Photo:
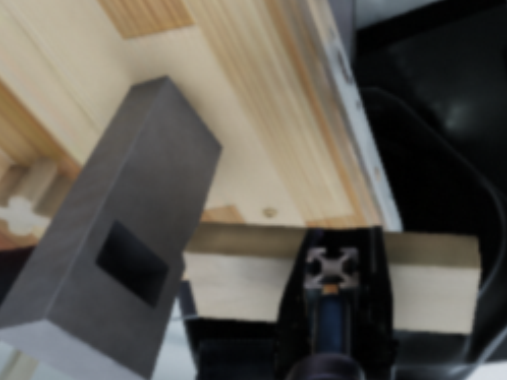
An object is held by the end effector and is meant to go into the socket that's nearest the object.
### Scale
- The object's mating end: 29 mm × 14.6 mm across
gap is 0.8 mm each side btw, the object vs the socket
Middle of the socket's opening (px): [135, 265]
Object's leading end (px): [198, 269]
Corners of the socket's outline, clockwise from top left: [115, 218], [169, 266], [155, 309], [94, 263]
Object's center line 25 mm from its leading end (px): [273, 275]
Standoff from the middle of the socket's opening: 21.3 mm
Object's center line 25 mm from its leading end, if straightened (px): [268, 254]
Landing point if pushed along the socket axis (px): [141, 281]
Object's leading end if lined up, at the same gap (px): [192, 252]

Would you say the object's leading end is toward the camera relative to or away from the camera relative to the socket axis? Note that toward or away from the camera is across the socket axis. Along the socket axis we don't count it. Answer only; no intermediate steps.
Away

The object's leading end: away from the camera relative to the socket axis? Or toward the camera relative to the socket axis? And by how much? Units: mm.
2.2 mm away

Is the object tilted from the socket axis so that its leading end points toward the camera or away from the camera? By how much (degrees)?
10° toward

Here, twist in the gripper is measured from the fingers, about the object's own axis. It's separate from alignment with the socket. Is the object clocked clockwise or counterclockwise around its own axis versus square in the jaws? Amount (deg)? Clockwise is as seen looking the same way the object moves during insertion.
1° clockwise

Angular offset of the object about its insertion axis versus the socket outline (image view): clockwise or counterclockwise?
clockwise

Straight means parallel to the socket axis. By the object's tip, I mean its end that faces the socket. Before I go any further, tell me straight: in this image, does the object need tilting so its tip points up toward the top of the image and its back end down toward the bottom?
No

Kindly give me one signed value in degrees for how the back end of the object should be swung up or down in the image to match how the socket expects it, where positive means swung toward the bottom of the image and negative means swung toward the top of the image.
-16°
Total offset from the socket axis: 6.0 mm
